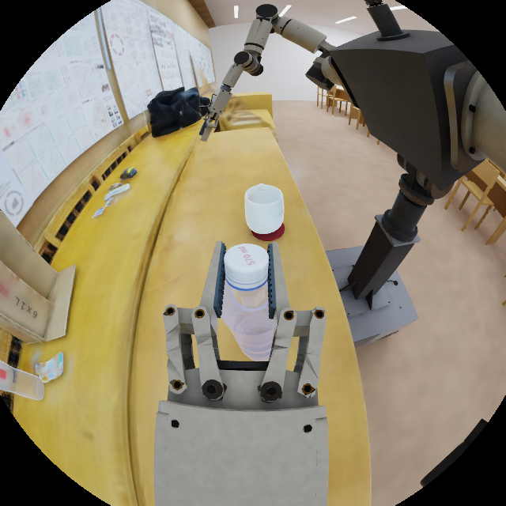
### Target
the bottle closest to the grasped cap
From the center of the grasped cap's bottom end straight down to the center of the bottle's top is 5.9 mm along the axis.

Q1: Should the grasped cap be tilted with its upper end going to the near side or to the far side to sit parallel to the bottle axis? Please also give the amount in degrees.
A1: 13.6° to the near side

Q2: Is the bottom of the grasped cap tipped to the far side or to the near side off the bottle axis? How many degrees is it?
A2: 13.6° to the near side

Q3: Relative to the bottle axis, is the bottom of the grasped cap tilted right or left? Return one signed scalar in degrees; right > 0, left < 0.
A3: -7.5

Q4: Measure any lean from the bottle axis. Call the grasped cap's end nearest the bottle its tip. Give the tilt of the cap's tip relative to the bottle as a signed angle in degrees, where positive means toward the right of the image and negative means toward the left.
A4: -7.5°

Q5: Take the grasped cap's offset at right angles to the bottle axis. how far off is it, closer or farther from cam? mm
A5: farther, 3.6 mm

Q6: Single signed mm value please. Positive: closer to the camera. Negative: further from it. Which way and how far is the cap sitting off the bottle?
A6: -3.6

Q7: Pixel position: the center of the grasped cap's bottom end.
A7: [246, 276]

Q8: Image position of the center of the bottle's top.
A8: [248, 283]

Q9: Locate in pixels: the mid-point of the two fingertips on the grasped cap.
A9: [247, 251]

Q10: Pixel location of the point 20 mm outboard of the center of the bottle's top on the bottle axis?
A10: [245, 270]

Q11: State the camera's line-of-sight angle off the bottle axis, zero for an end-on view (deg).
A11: 30.3

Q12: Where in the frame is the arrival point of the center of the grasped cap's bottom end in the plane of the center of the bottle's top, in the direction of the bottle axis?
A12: [247, 279]

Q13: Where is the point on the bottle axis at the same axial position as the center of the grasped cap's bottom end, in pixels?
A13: [247, 279]

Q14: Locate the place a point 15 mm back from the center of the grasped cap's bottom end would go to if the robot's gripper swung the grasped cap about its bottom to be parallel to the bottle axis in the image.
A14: [244, 265]

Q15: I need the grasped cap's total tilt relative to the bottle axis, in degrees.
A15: 15.5
